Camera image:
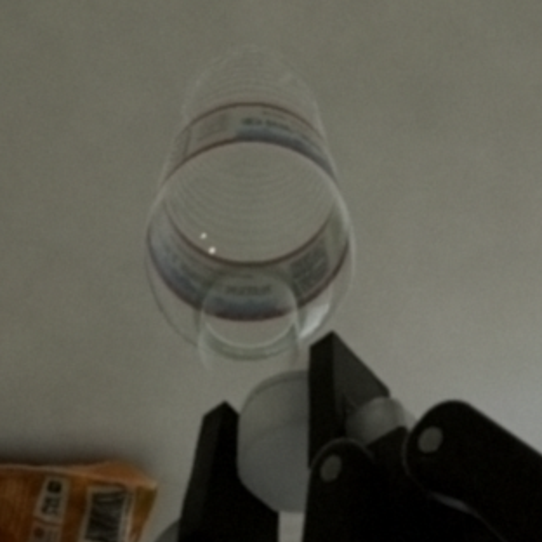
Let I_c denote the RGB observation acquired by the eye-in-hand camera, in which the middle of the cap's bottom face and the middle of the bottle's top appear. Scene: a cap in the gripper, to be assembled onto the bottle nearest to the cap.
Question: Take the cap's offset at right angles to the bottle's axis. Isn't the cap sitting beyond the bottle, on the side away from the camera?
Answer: Yes
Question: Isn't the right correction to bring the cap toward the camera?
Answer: Yes
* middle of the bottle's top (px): (249, 314)
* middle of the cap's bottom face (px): (300, 419)
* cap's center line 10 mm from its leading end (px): (301, 452)
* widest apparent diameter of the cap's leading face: 122 px
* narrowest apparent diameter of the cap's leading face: 95 px
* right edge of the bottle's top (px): (307, 311)
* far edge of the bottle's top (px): (252, 362)
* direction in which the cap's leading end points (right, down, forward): [0.01, -0.39, 0.92]
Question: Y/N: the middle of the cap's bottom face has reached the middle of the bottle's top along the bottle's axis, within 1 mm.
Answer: no
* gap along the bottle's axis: 25.6 mm
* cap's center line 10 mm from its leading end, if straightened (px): (303, 451)
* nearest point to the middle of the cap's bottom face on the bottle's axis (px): (249, 378)
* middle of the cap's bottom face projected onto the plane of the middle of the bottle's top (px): (294, 351)
